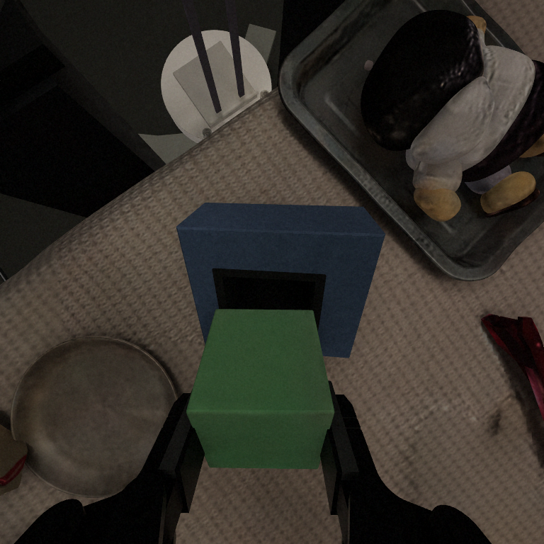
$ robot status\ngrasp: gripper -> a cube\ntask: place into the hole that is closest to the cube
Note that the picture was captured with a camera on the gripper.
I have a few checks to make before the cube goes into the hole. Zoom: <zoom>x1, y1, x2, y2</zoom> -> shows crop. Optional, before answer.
<zoom>150, 220, 400, 470</zoom>
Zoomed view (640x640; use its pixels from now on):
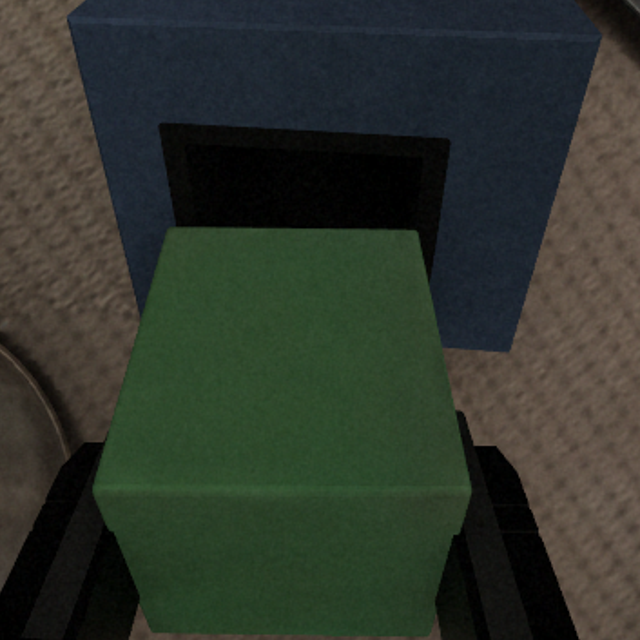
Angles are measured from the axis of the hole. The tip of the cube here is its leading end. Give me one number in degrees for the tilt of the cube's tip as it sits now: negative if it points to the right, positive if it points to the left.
+4°
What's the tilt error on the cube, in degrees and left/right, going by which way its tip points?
4° left
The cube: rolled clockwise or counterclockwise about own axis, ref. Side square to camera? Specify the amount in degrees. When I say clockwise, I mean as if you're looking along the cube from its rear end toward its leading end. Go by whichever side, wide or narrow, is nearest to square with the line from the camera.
3 degrees counterclockwise
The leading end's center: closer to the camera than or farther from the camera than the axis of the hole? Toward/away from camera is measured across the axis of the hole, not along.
Farther
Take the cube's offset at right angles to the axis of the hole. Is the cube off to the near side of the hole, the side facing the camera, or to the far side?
far
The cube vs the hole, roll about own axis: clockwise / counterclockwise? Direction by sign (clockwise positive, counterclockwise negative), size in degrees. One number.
0
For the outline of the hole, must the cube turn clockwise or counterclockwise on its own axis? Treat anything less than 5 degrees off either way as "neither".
neither
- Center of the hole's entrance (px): x=303, y=239
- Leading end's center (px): x=296, y=310
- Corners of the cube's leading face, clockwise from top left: x=166, y=224, x=420, y=226, x=400, y=379, x=196, y=377
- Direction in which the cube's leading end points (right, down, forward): [0.02, -0.55, 0.84]
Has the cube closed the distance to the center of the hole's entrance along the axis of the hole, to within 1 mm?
No
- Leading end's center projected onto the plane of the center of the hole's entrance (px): x=303, y=260
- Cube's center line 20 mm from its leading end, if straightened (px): x=283, y=392
